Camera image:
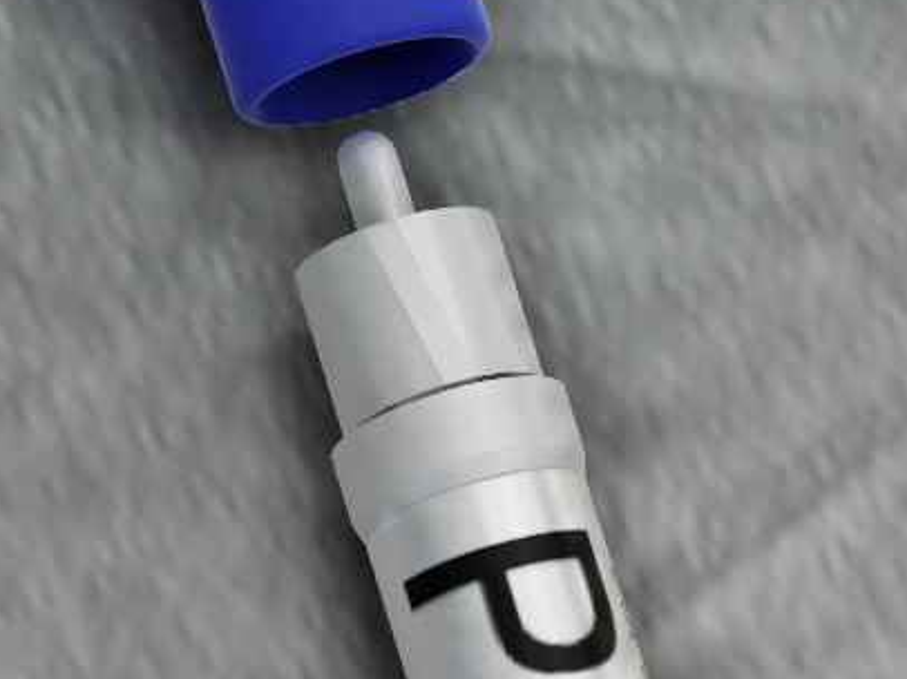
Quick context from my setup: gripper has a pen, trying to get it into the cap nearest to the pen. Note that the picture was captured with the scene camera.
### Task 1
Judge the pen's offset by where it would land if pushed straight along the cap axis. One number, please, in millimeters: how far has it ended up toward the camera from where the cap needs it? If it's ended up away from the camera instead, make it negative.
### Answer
-0.9 mm
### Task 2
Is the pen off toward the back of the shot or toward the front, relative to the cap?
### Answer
Toward the back
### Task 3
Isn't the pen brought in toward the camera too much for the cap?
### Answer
No
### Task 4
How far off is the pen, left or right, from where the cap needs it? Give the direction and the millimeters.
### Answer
1.3 mm left
